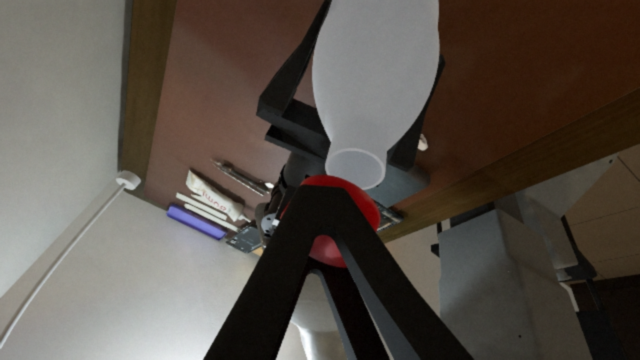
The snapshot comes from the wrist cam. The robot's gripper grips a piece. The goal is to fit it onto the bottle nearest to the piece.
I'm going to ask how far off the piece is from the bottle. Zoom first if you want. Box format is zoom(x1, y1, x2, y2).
zoom(280, 110, 440, 270)
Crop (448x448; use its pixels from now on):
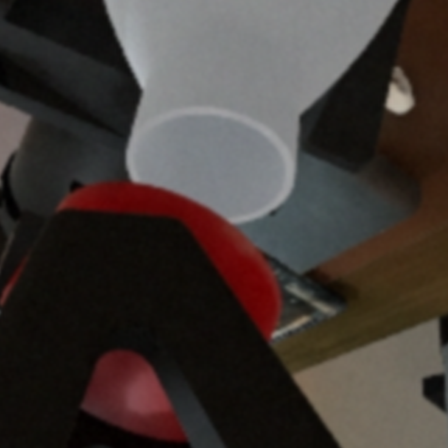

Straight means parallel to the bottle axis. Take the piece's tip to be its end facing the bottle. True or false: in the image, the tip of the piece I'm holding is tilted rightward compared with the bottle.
True

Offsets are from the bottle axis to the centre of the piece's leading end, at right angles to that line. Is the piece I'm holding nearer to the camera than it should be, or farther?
It's nearer than it should be.

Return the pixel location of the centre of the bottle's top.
(208, 170)

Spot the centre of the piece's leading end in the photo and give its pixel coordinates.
(162, 270)

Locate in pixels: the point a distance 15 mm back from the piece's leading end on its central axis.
(113, 365)

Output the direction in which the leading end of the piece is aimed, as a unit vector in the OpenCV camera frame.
[0.42, -0.67, 0.61]

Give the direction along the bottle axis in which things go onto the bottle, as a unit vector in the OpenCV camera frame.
[0.22, -0.74, 0.63]

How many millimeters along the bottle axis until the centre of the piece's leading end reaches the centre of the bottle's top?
20.3 mm

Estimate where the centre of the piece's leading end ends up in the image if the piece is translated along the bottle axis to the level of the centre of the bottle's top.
(187, 157)

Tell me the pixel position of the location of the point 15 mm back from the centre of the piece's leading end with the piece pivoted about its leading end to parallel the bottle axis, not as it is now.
(139, 375)
